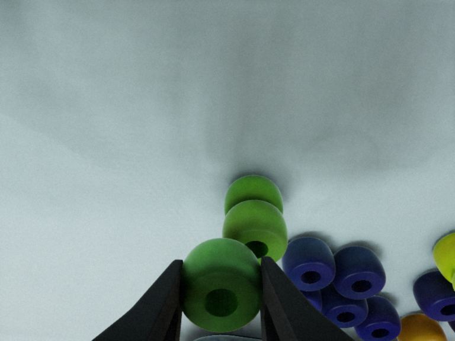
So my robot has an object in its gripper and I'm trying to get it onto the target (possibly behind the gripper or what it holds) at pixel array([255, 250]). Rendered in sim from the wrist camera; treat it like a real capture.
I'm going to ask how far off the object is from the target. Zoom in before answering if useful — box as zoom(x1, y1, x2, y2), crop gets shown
zoom(110, 110, 330, 330)
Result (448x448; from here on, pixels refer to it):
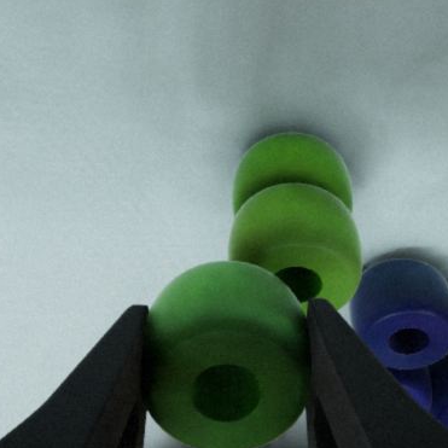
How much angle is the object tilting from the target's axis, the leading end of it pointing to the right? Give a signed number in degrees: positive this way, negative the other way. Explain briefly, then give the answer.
Leading end at x=226, y=319
10 mm back along its center line: x=226, y=356
If it were straight, that would be at x=223, y=368
The difference has a component of 3.5 px to the right
At about 6.06 px/mm, that's 3.5 / 6.06 = 0.6 mm
Its tail end leans asin(0.6 / 10) = 3° that way, so its leading end points to the left
Final answer: -3
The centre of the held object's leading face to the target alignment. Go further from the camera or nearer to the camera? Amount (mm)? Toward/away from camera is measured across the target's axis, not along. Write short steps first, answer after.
Leading end at x=226, y=319, target at x=295, y=285
Gap along the axis ≈ 15.1 mm
Pushed straight on, it lands at x=230, y=258
Its miss has a component of 26.3 px nearer to the camera
Scale that way ≈ 3.52 px/mm
Offset = 26.3 / 3.52 = 7.5 mm
Final answer: Further, 7.5 mm
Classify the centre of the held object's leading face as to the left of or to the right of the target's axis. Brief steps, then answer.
Leading end at x=226, y=319, target at x=295, y=285
Gap along the axis ≈ 15.1 mm
Pushed straight on, it lands at x=230, y=258
Its miss has a component of 65.6 px to the left
Scale that way ≈ 4.99 px/mm
Offset = 65.6 / 4.99 = 13.1 mm
Final answer: Left
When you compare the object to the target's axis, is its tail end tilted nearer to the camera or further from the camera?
Nearer
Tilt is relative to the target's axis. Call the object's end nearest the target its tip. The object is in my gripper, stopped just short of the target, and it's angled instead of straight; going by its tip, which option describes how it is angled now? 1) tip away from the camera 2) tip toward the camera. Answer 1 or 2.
1
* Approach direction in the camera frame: [0.04, -0.55, 0.83]
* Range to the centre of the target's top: 13.7 cm
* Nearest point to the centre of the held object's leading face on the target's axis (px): x=298, y=348
